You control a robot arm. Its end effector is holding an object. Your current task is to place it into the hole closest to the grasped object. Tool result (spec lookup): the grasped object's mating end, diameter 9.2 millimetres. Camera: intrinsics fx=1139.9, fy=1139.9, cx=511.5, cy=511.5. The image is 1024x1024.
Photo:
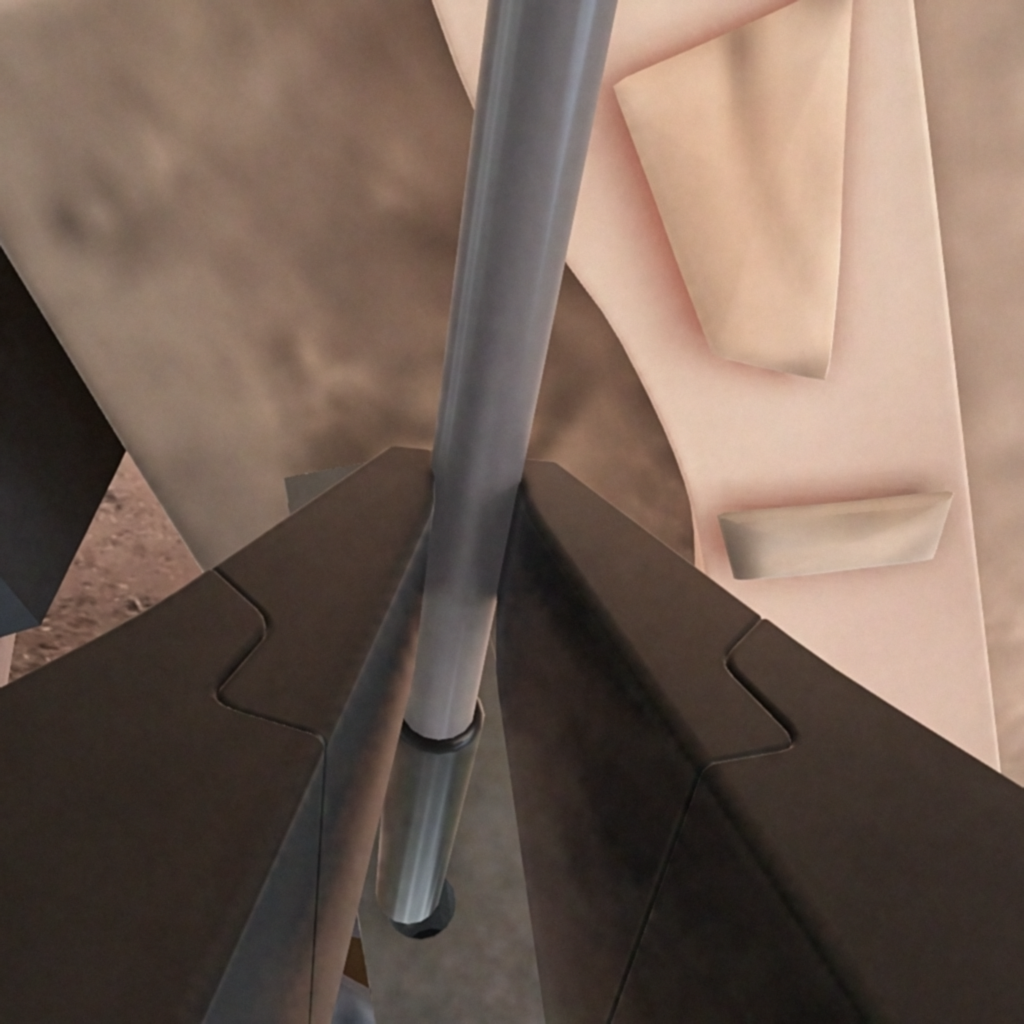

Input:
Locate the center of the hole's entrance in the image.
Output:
(421, 903)

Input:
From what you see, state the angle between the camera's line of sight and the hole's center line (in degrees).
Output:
19.6

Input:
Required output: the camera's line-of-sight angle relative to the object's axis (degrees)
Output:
25.6

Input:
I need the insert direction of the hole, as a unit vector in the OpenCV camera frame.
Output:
[0.00, 0.62, 0.79]

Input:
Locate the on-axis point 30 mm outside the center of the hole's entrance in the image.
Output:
(406, 822)

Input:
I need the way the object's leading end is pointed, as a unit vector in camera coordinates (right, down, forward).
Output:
[-0.14, 0.69, 0.71]

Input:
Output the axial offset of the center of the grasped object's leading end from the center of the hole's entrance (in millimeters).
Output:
20.1

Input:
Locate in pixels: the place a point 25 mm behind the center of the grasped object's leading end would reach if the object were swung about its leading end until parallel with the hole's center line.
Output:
(391, 820)

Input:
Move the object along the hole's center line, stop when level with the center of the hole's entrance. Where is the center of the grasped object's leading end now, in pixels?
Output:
(417, 946)

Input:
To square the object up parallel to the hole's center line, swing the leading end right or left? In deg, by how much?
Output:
9.3° right

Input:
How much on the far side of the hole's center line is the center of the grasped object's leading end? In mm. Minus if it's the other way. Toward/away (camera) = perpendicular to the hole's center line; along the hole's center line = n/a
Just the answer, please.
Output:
-5.9

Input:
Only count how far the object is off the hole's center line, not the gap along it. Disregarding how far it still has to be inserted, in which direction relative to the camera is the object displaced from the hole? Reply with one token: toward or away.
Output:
toward

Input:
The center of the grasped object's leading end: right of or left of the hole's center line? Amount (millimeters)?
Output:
1.7 mm left

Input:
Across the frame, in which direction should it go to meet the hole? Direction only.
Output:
right

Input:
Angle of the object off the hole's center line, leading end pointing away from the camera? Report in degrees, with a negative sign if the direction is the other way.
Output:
-4.1

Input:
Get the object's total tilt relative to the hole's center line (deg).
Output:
10.2
